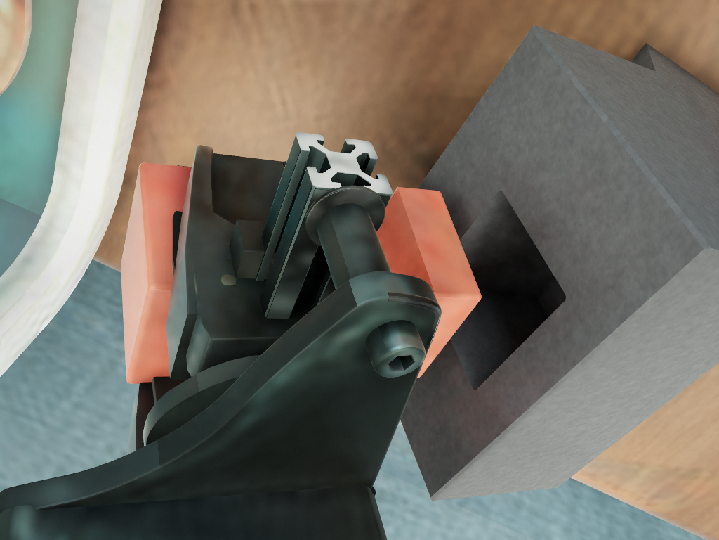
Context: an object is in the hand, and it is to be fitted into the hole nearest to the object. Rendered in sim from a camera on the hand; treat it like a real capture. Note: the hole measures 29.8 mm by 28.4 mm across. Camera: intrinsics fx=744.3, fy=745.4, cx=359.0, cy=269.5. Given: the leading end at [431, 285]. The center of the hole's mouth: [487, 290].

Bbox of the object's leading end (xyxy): [388, 189, 484, 379]
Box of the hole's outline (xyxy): [424, 188, 567, 391]
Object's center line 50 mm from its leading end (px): [188, 276]
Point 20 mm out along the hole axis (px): [408, 282]
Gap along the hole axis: 6.7 mm
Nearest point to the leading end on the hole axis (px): [462, 287]
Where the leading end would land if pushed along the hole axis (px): [455, 287]
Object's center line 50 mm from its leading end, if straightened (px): [203, 263]
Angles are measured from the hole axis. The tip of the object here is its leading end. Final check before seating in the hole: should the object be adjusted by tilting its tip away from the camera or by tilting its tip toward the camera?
It should be adjusted by tilting its tip 9° away from the camera.
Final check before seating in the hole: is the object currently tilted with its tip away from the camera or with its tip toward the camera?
It is tilted with its tip 9° toward the camera.
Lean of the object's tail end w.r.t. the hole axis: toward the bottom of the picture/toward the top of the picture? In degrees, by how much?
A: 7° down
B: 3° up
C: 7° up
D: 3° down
D
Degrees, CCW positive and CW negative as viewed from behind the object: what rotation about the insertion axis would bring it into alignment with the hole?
4°
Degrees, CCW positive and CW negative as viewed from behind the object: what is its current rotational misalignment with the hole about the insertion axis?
-4°
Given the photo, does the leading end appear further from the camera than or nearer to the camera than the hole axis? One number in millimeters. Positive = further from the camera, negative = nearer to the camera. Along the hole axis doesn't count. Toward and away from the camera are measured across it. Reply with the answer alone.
9.8
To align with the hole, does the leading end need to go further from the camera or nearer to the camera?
Nearer
